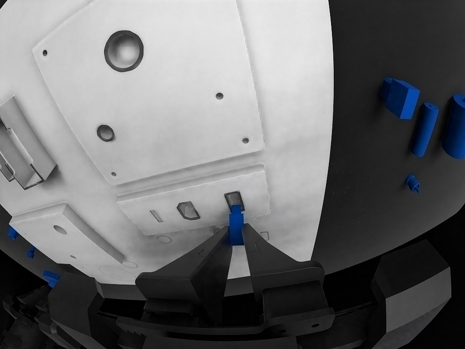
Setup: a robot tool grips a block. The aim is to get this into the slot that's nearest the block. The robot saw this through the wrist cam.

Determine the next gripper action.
Tilt the block's tail end 4° to the right and 4° away from the viewer, pivoting on its leading end. Roll it 10° anticlockwise, as seen from its tail end. Move the block 9.6 mm toward the viewer. Then guide it straight in.
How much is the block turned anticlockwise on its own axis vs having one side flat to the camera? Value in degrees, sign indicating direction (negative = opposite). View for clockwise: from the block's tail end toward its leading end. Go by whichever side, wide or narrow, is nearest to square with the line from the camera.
1
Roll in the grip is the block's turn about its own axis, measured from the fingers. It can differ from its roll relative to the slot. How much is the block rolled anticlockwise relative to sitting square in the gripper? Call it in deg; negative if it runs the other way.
-8
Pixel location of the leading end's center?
[236, 213]
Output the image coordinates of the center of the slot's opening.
[235, 202]
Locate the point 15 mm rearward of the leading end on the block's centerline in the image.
[236, 228]
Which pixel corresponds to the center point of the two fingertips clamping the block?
[238, 228]
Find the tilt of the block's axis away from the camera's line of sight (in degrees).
49
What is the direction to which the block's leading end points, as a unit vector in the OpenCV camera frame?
[0.00, -0.63, 0.78]
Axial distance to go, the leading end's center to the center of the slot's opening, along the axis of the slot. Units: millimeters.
2.4 mm
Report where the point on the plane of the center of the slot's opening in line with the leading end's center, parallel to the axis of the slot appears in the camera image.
[236, 210]
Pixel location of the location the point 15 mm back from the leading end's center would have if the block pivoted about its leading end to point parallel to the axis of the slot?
[238, 229]
